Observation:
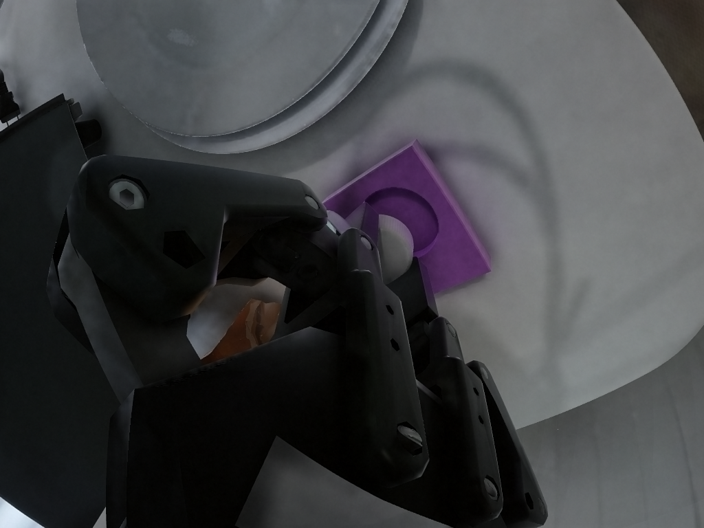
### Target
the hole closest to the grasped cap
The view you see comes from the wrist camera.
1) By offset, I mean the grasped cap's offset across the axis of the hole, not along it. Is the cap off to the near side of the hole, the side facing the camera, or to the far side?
far

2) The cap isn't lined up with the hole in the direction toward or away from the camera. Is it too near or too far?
Too far

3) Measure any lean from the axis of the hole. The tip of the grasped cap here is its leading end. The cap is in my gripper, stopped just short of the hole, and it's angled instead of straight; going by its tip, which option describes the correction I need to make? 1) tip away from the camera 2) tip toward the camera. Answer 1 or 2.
2

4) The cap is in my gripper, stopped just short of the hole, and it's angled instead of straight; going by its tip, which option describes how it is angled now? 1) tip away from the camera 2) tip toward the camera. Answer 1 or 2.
1

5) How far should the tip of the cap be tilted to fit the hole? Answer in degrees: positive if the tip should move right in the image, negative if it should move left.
+11.3°

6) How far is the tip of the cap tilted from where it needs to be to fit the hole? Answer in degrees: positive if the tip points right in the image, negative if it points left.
-11.3°

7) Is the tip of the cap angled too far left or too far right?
Too far left

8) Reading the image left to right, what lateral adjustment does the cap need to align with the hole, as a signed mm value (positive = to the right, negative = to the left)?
+3.5 mm

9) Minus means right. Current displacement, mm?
3.5 mm
